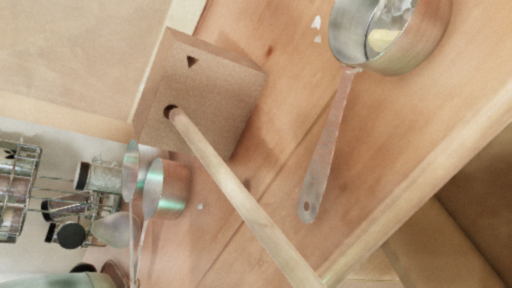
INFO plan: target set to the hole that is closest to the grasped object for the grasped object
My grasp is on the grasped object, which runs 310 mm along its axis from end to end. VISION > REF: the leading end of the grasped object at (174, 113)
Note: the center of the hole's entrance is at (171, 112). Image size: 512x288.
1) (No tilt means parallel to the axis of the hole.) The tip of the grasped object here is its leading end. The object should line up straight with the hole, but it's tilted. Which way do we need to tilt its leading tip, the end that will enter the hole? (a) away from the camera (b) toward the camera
a

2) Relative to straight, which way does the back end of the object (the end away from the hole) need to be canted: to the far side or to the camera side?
Camera side

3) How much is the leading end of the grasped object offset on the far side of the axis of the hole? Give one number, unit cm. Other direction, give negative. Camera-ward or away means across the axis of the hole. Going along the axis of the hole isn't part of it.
-0.8

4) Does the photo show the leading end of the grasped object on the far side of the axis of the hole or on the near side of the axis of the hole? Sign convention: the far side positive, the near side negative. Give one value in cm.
-0.8

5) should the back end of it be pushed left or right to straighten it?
left

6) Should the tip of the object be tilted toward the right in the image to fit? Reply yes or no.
yes
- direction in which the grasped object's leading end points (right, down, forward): [-0.50, -0.52, 0.69]
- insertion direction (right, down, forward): [-0.35, -0.49, 0.80]
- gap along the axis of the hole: 2.0 cm
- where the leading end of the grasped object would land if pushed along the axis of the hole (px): (170, 102)
